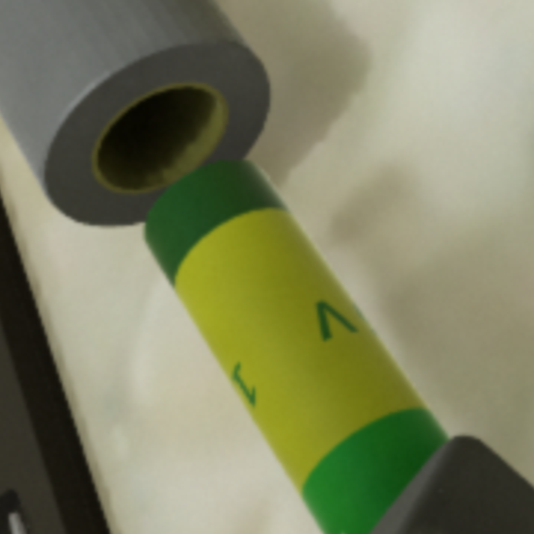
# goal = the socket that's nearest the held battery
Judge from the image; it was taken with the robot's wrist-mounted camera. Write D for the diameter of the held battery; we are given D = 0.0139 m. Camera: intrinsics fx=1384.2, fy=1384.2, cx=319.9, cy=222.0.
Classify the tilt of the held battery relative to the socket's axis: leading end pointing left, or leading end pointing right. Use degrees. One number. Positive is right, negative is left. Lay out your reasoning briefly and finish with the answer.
Leading end at (204, 207)
30 mm back along its center line: (356, 439)
If it were straight, that would be at (356, 442)
The difference has a component of 2.0 px right
At about 11.19 px/mm, that's 2.0 / 11.19 = 0.2 mm
Its tail end leans asin(0.2 / 30) = 0° that way
So: 0
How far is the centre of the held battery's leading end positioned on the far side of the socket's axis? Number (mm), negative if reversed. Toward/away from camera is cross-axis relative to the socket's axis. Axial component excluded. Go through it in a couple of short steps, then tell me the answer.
Leading end at (204, 207), socket at (161, 139)
Gap along the axis ≈ 12.5 mm
Pushed straight in, it lands at (150, 123)
Its miss has a component of 19.0 px closer to the camera
Scale that way ≈ 5.73 px/mm
Offset = 19.0 / 5.73 = 3.3 mm
So: -3.3
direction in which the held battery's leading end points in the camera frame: [-0.50, -0.70, 0.52]
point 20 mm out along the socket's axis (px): (248, 275)
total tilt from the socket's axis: 1°
